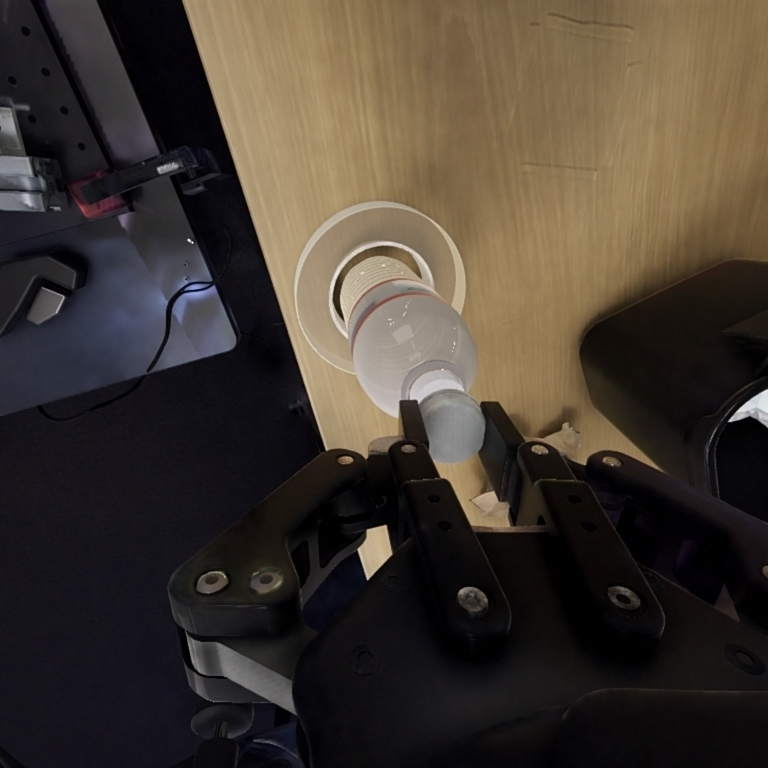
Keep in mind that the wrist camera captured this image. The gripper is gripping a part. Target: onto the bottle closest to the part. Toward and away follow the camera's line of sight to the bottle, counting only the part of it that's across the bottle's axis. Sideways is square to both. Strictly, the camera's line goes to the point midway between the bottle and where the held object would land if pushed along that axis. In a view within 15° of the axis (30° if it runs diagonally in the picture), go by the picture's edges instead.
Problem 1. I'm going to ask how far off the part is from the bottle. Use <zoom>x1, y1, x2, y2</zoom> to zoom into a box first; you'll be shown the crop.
<zoom>360, 360, 490, 490</zoom>
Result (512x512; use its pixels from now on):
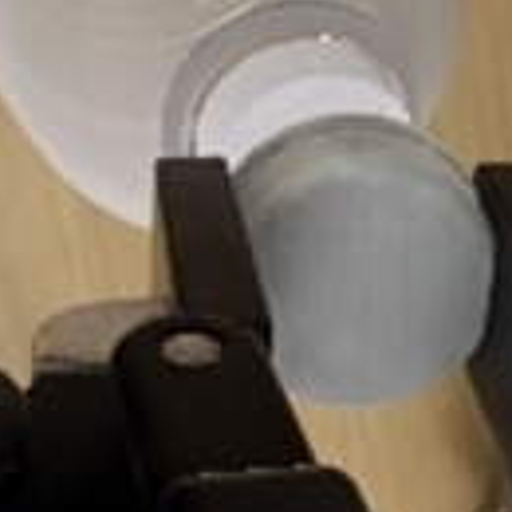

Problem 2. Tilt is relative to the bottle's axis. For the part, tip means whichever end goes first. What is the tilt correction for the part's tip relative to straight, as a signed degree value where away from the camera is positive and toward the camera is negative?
-7°

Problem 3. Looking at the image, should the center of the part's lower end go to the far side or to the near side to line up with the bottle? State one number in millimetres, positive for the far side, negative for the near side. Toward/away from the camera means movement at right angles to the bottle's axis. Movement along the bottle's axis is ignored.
-4

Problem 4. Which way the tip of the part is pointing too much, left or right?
It points too much to the right.

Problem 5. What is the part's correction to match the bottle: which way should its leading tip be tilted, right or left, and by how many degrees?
Left, 5 degrees
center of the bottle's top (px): (317, 171)
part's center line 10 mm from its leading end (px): (360, 285)
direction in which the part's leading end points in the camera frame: [-0.02, -0.37, 0.93]

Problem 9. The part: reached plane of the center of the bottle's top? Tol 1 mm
no
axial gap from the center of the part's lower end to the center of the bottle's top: 7 mm
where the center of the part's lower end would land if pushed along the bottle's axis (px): (324, 203)
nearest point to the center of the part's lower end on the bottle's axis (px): (336, 206)
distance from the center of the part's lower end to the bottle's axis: 4 mm
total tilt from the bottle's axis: 8°
